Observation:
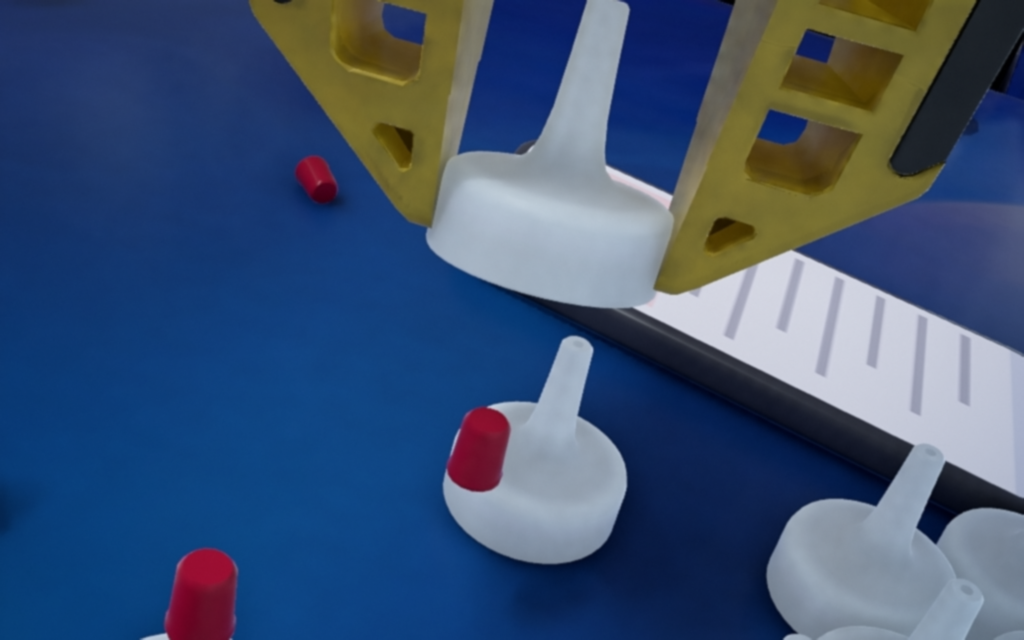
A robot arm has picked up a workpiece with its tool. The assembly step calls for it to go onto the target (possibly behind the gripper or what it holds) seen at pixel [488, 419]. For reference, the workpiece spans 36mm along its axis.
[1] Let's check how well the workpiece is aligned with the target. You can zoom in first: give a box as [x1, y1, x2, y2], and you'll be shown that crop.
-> [290, 10, 780, 500]
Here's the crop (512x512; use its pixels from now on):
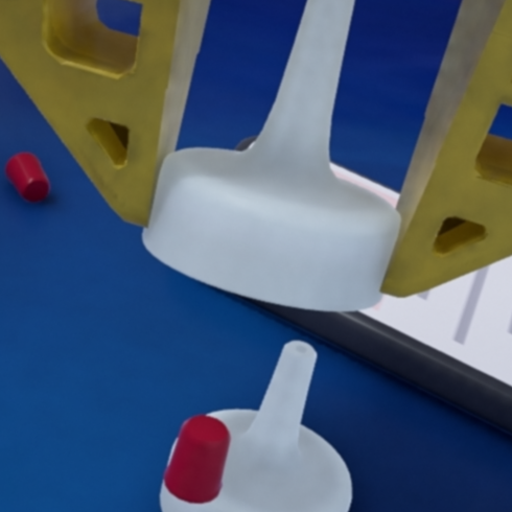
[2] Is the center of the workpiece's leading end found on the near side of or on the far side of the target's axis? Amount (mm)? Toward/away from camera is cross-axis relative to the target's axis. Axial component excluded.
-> far side, 1 mm
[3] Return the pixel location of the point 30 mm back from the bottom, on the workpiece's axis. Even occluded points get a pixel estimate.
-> (321, 37)
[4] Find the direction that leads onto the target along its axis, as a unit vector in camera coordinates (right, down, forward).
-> [-0.23, 0.81, 0.54]
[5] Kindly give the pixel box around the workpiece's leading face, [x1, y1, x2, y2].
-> [142, 225, 382, 311]
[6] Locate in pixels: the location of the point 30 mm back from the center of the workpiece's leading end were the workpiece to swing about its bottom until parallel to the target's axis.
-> (323, 53)
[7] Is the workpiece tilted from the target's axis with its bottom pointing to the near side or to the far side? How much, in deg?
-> near side, 15 deg
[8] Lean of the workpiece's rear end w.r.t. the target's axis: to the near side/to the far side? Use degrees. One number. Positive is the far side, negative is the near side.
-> 15
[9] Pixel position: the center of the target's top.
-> (207, 428)
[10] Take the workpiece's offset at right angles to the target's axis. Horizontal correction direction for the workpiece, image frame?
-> left
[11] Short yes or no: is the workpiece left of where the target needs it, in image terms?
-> No
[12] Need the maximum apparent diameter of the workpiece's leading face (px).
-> 247 px
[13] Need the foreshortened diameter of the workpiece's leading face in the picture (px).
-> 63 px
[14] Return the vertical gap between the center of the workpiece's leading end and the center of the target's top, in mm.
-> 27 mm
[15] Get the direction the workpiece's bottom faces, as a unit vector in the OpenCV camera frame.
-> [-0.24, 0.92, 0.30]
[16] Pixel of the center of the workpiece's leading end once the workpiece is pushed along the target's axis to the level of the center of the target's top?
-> (217, 424)
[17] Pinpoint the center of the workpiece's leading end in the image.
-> (262, 265)
